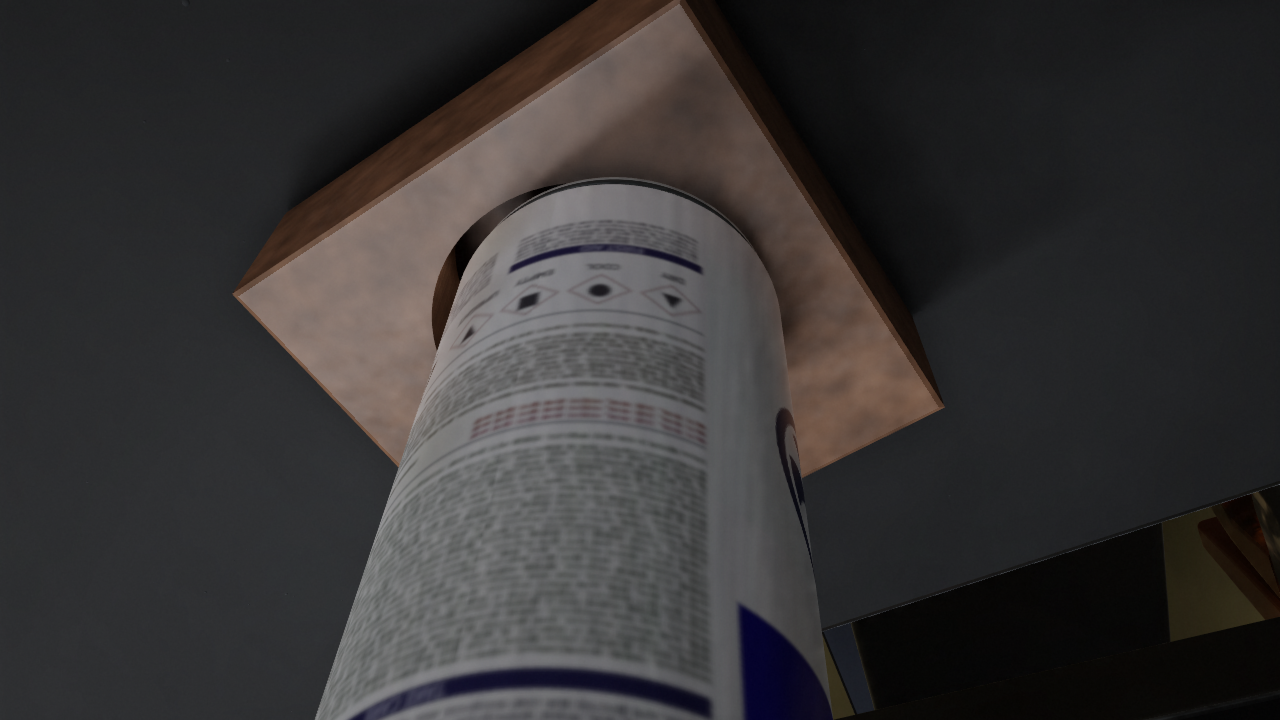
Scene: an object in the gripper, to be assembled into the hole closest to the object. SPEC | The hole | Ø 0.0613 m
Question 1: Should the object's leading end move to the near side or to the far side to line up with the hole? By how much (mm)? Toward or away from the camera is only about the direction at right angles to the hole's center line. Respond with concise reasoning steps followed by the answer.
Leading end at (618, 317), hole at (591, 330)
Gap along the axis ≈ 1.2 mm
Pushed straight in, it lands at (619, 314)
Its miss has a component of 18.8 px to the near side
Scale that way ≈ 4.53 px/mm
Offset = 18.8 / 4.53 = 4.2 mm
So: 4.2 mm to the far side
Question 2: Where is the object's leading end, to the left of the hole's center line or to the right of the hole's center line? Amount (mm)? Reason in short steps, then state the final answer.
Leading end at (618, 317), hole at (591, 330)
Gap along the axis ≈ 1.2 mm
Pushed straight in, it lands at (619, 314)
Its miss has a component of 25.9 px right
Scale that way ≈ 5.24 px/mm
Offset = 25.9 / 5.24 = 4.9 mm
So: 4.9 mm right
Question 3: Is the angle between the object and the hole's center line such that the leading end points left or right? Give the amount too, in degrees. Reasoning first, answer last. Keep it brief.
Leading end at (618, 317)
50 mm back along its center line: (602, 487)
If it were straight, that would be at (607, 481)
The difference has a component of 4.1 px left
At about 6.55 px/mm, that's 4.1 / 6.55 = 0.6 mm
Its back end leans asin(0.6 / 50) = 1° that way, so its leading end points right
So: 1° right
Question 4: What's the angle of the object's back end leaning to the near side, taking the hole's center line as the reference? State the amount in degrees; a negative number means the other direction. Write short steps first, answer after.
If it were straight, the object would be seen about 30° from end-on
It's seen about 31° from end-on
Its back end leans 31 - 30 = 1° to the far side, so its leading end points to the near side
So: -1
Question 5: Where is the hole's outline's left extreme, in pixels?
(431, 316)
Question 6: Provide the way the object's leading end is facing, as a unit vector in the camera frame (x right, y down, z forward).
[0.03, -0.55, 0.84]
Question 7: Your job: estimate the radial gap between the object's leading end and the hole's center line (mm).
6.4
